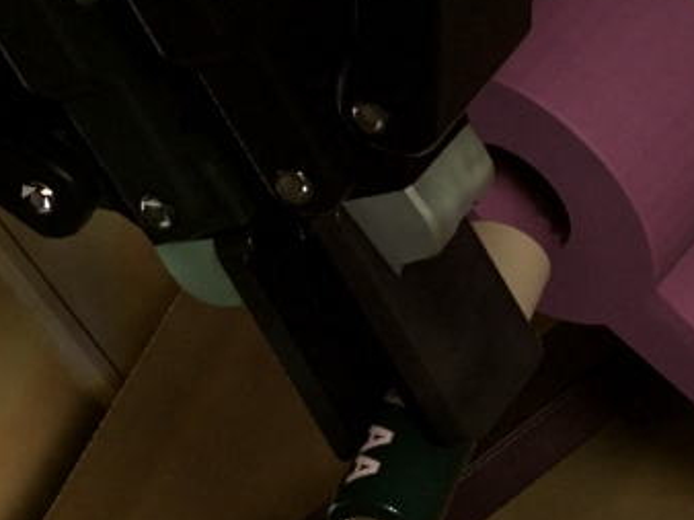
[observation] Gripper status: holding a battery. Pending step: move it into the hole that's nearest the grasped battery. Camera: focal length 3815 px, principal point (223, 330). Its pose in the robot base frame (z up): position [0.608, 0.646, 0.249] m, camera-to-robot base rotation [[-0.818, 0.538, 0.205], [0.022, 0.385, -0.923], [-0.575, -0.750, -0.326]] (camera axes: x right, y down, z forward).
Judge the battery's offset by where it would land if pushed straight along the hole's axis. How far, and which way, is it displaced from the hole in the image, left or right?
4 mm right
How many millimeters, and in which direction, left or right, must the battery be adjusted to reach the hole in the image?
4 mm, left
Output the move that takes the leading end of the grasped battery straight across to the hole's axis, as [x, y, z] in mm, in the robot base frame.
[0.5, -0.5, 3.8]
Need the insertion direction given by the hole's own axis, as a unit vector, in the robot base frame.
[-0.76, -0.65, 0.00]
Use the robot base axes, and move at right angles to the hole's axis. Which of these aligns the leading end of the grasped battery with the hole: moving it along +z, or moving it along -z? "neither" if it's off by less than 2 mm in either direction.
+z
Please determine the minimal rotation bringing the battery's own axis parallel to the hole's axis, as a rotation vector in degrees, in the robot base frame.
[7, -8, -10]
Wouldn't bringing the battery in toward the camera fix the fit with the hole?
Yes
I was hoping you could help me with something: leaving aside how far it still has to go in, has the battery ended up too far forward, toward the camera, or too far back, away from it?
back
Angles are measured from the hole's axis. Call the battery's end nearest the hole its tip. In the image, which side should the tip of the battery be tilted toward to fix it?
Right
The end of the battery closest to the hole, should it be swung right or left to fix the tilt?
It should be swung right.
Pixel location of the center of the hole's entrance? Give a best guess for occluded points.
(511, 197)
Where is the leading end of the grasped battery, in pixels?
(506, 244)
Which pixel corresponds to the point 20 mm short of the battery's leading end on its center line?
(455, 357)
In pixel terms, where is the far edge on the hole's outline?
(488, 224)
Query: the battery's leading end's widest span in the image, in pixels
99
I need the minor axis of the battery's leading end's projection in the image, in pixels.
55
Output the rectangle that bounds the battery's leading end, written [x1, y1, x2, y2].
[460, 211, 553, 276]
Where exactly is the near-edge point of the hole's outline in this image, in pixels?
(536, 169)
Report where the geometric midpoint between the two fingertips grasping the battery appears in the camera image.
(444, 405)
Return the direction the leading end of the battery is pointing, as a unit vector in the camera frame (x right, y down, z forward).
[0.38, -0.77, 0.52]
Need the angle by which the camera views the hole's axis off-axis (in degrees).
59
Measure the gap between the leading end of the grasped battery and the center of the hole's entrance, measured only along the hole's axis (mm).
6
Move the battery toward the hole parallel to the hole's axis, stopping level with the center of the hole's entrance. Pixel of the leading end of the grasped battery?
(530, 217)
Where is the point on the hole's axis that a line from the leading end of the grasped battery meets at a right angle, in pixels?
(488, 223)
